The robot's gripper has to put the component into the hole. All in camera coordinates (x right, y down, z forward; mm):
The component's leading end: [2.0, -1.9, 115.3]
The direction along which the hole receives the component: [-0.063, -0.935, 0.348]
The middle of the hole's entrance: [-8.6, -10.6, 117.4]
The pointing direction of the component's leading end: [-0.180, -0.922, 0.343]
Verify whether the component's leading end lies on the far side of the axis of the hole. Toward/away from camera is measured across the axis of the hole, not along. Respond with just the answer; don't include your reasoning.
yes
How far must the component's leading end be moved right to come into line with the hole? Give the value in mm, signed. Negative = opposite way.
-10.0
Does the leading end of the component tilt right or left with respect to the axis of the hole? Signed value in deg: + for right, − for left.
-7
